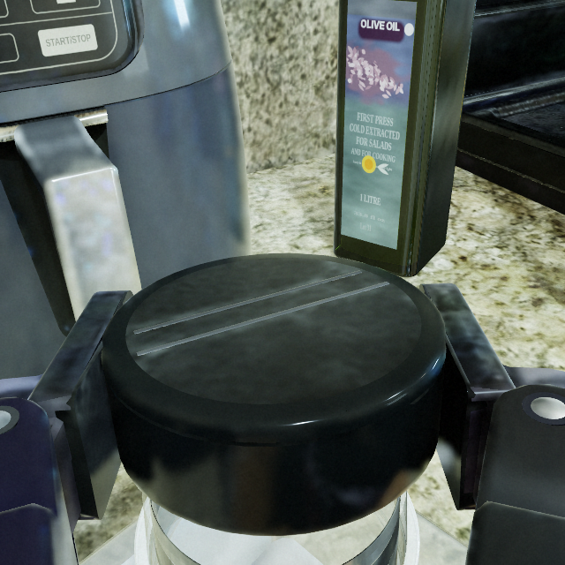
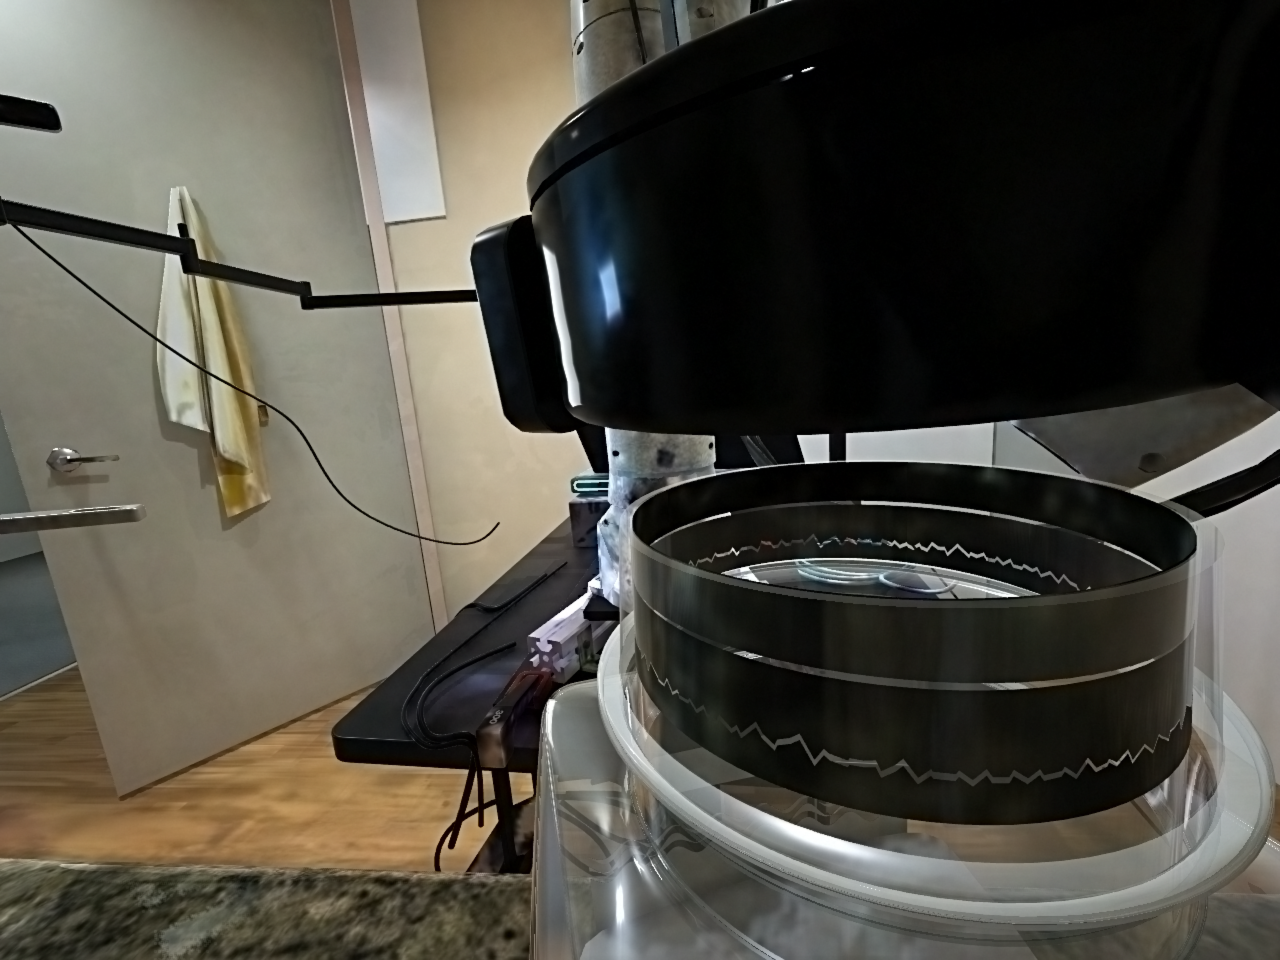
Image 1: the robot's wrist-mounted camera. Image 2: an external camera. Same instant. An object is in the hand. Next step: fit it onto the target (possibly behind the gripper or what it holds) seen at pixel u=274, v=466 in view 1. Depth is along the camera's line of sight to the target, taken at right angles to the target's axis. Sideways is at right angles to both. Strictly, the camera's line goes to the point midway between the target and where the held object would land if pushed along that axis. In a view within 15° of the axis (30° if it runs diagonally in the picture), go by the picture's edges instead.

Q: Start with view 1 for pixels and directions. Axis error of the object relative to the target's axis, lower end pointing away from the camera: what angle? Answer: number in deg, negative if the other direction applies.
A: -6
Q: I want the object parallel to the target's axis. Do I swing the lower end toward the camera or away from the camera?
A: away
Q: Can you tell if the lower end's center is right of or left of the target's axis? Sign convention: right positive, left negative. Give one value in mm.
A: 1
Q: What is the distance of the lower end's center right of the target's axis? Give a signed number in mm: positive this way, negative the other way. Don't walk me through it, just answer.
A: 1
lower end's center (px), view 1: x=277, y=413
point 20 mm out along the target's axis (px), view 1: x=270, y=384
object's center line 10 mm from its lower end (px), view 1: x=275, y=365
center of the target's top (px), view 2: x=863, y=502
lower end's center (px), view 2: x=852, y=367
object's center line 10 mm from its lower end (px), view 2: x=849, y=255
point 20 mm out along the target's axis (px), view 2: x=863, y=290
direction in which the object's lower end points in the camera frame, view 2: [0.13, 0.95, 0.28]
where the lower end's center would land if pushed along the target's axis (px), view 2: x=852, y=502
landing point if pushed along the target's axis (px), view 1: x=279, y=466
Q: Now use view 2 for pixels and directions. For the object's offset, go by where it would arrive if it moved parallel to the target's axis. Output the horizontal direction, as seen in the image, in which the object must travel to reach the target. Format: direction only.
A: right
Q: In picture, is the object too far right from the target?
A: No
